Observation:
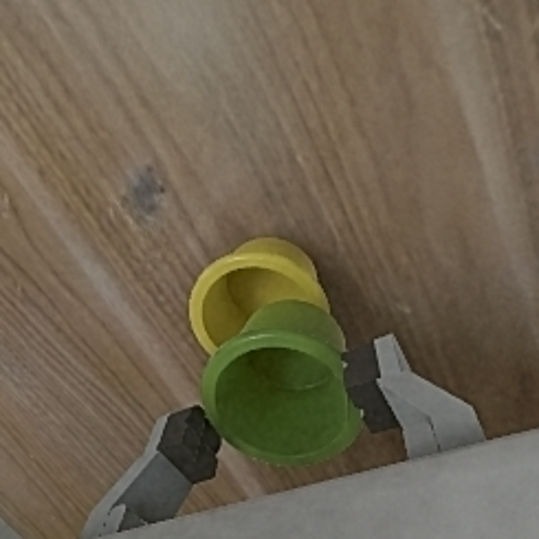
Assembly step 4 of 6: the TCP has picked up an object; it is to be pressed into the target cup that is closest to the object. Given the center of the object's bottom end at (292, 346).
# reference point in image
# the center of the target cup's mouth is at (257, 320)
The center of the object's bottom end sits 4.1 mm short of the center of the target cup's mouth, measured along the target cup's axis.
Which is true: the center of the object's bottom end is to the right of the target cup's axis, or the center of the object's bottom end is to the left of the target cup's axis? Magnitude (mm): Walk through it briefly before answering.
Leading end at (292, 346), target cup at (257, 320)
Gap along the axis ≈ 4.1 mm
Pushed straight in, it lands at (293, 340)
Its miss has a component of 40.2 px right
Scale that way ≈ 2.59 px/mm
Offset = 40.2 / 2.59 = 15.5 mm
=> Right, 15.5 mm
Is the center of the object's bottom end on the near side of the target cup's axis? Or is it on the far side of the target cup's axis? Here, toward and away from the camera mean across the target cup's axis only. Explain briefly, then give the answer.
Leading end at (292, 346), target cup at (257, 320)
Gap along the axis ≈ 4.1 mm
Pushed straight in, it lands at (293, 340)
Its miss has a component of 10.0 px to the far side
Scale that way ≈ 2.19 px/mm
Offset = 10.0 / 2.19 = 4.6 mm
=> Far side
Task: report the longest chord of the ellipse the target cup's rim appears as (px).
115 px
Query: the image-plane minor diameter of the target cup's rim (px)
98 px
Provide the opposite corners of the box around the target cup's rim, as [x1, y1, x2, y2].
[201, 267, 315, 368]
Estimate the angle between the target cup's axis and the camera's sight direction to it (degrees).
32°
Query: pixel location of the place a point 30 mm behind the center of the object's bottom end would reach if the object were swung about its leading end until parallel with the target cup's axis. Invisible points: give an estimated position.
(283, 397)
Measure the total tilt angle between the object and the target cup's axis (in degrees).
3°
